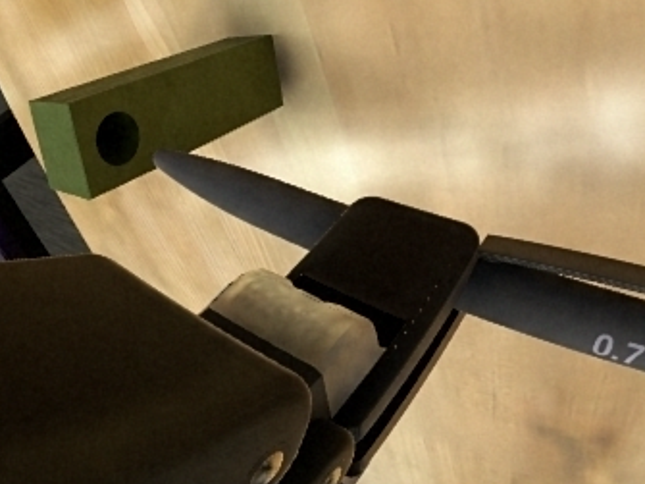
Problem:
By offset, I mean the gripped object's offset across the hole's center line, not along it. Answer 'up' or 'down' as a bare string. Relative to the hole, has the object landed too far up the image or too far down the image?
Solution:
down

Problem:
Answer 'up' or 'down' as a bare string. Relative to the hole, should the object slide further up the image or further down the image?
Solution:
up

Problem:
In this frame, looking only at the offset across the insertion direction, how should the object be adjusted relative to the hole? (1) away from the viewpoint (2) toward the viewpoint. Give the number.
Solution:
2

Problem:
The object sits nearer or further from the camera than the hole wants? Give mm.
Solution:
Further, 2.4 mm.

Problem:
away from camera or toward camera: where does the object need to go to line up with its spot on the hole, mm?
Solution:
toward camera, 2.4 mm

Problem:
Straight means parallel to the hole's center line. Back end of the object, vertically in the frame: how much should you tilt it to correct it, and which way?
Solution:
11°, up
